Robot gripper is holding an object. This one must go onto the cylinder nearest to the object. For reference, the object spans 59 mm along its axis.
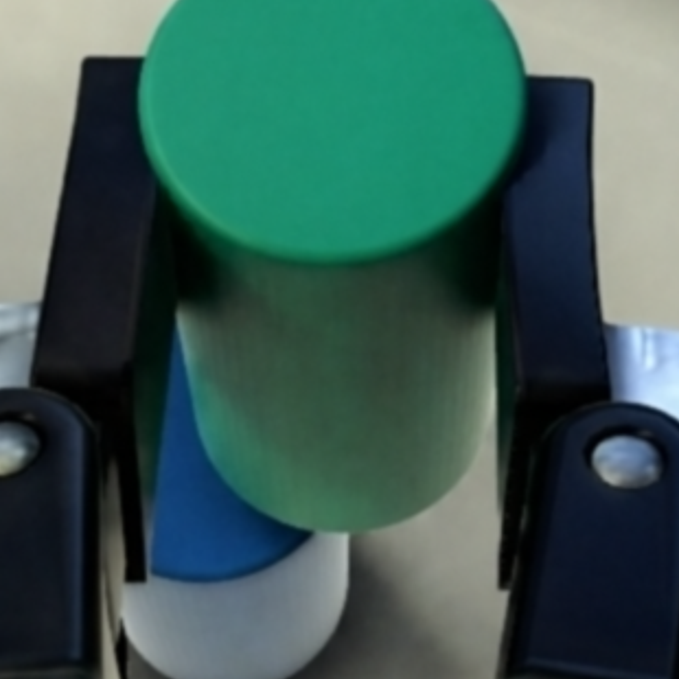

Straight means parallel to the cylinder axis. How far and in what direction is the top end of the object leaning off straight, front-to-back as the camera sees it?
4.9° away from the camera
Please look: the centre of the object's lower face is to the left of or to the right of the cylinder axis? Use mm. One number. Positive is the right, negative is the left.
14.3
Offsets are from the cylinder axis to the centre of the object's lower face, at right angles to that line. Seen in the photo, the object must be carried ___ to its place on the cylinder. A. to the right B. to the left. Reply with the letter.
B
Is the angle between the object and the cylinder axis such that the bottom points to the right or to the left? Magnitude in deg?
0.0°
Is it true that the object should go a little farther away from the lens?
No
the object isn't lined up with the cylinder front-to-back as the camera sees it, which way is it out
back, away from the camera
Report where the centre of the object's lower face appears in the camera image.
(343, 397)
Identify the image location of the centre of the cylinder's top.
(204, 438)
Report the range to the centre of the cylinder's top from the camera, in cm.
22.8 cm
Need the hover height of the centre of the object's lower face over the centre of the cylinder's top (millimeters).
5.9 mm
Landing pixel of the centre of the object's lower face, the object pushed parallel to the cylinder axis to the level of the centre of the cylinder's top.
(343, 415)
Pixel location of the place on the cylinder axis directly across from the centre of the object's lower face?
(200, 420)
